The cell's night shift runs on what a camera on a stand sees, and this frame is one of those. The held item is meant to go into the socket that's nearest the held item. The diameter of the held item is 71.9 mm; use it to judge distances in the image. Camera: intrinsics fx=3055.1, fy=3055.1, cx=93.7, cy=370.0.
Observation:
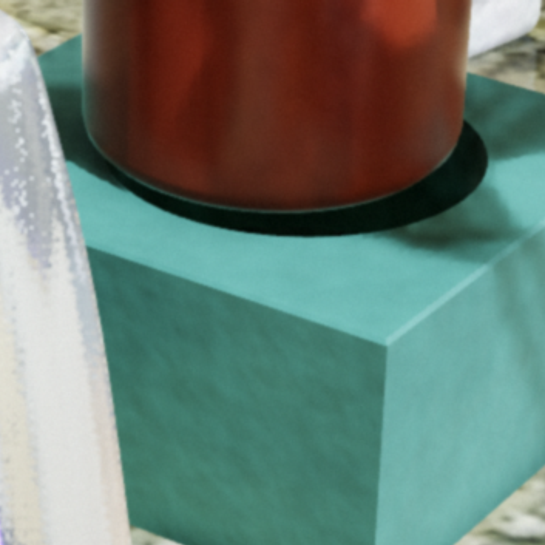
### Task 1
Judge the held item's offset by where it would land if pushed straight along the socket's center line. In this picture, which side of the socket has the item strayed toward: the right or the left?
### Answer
It has strayed toward the left.
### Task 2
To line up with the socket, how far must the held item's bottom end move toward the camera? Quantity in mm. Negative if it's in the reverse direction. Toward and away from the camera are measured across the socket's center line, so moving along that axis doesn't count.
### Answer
4.0
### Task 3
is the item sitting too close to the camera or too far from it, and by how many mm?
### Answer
too far from the camera, 4.0 mm
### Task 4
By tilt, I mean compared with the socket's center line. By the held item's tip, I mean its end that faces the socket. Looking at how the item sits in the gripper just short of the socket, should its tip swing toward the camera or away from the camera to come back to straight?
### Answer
Its tip should swing 2° toward the camera.
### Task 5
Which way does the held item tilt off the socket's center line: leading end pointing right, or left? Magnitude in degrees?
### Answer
0°
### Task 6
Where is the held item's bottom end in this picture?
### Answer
(271,132)
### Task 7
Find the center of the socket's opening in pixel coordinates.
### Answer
(294,149)
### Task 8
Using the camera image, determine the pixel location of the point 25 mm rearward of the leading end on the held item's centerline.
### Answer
(275,12)
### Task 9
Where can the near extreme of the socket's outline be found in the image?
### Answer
(292,236)
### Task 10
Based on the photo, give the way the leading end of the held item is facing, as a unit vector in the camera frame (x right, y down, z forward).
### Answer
[-0.01, 0.86, 0.52]
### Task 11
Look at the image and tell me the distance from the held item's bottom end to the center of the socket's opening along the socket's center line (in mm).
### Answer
1.5 mm
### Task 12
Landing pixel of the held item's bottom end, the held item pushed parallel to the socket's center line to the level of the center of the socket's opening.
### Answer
(270,139)
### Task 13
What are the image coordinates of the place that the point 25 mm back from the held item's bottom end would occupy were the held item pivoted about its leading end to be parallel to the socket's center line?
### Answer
(276,10)
